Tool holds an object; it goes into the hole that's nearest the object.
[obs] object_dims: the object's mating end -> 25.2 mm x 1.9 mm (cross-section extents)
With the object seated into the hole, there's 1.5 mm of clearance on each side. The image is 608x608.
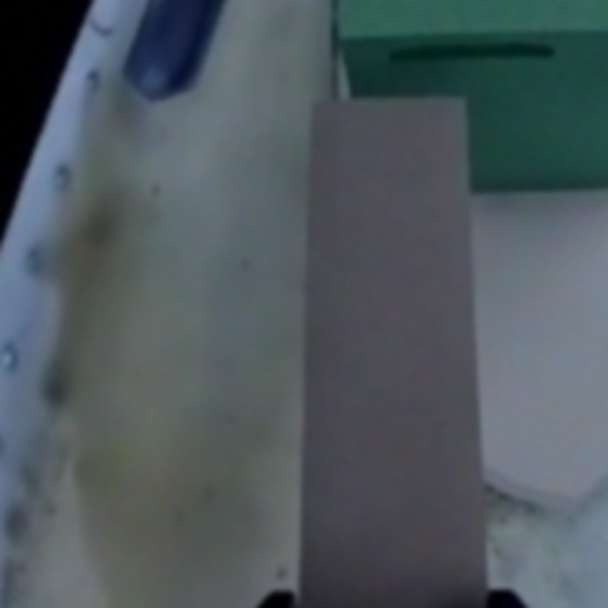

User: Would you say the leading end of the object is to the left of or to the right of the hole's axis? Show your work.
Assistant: Leading end at [388, 100], hole at [470, 51]
Gap along the axis ≈ 9.1 mm
Pushed straight in, it lands at [387, 52]
Its miss has a component of 83.2 px left
Scale that way ≈ 5.95 px/mm
Offset = 83.2 / 5.95 = 14.0 mm
Final answer: Left
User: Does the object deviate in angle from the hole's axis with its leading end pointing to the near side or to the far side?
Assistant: Far side
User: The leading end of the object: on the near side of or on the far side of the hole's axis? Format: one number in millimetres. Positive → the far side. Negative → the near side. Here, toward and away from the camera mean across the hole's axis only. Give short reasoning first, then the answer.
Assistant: Leading end at [388, 100], hole at [470, 51]
Gap along the axis ≈ 9.1 mm
Pushed straight in, it lands at [387, 52]
Its miss has a component of 2.6 px to the near side
Scale that way ≈ 2.85 px/mm
Offset = 2.6 / 2.85 = 0.9 mm
Final answer: -0.9
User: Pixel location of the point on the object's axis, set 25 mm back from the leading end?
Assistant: [389, 236]
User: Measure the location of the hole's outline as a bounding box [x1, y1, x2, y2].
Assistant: [387, 43, 552, 61]
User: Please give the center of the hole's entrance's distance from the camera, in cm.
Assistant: 15.0 cm
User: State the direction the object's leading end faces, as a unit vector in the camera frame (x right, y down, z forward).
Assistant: [-0.02, -0.91, 0.42]
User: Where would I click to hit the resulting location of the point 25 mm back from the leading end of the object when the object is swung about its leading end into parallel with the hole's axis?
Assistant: [392, 247]
